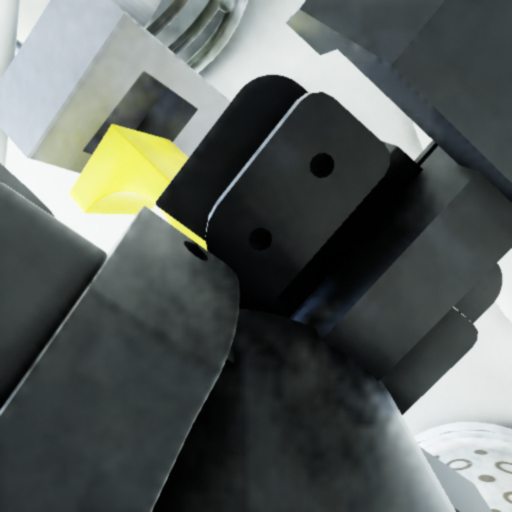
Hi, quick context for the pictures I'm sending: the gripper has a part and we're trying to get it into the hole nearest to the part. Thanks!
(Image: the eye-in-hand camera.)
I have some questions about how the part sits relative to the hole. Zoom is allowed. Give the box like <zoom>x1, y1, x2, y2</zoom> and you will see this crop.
<zoom>0, 0, 290, 290</zoom>
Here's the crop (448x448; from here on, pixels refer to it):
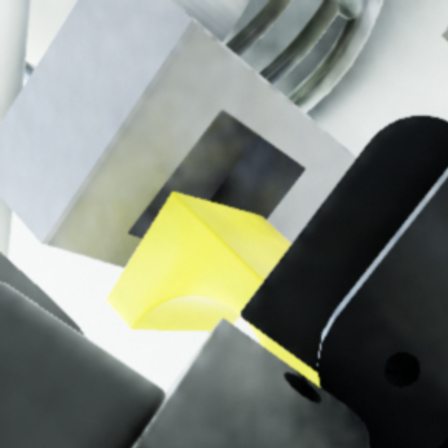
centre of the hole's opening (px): (224, 198)
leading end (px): (187, 254)
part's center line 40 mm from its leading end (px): (299, 369)
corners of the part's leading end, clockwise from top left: (166, 189), (262, 216), (204, 307), (103, 298)
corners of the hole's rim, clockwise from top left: (217, 105), (306, 168), (229, 270), (127, 233)
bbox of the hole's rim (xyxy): [127, 105, 306, 270]
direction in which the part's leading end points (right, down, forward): [-0.68, -0.67, 0.29]
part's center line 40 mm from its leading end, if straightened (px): (297, 369)

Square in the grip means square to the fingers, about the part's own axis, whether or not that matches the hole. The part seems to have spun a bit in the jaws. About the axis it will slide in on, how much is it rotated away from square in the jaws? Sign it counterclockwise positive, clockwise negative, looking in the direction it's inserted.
7°

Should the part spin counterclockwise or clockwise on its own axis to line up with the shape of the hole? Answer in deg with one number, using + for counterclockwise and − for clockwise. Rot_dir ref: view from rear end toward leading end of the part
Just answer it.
-7

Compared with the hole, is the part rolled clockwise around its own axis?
no

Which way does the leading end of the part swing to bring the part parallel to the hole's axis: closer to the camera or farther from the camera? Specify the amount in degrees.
farther, 1 degree
